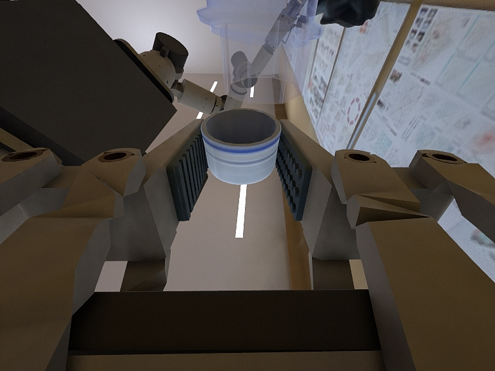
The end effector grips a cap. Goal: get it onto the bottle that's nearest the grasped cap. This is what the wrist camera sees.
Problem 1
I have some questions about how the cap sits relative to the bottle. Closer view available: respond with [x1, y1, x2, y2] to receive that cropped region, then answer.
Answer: [140, 50, 360, 270]
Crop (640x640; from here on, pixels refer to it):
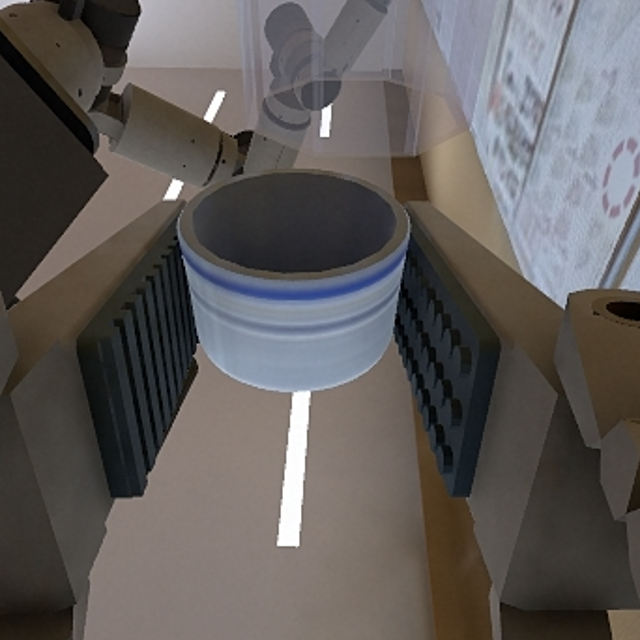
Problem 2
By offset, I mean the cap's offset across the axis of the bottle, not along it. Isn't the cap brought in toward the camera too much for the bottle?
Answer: No
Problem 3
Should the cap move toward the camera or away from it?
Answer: toward
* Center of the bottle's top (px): [357, 111]
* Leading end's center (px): [294, 216]
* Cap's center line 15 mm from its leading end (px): [295, 301]
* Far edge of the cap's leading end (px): [298, 167]
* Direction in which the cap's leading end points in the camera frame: [0.01, -0.70, -0.71]
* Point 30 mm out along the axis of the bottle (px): [346, 306]
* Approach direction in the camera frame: [0.00, -0.69, -0.72]
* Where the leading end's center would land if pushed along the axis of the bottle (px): [291, 107]
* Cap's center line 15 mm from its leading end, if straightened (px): [296, 300]
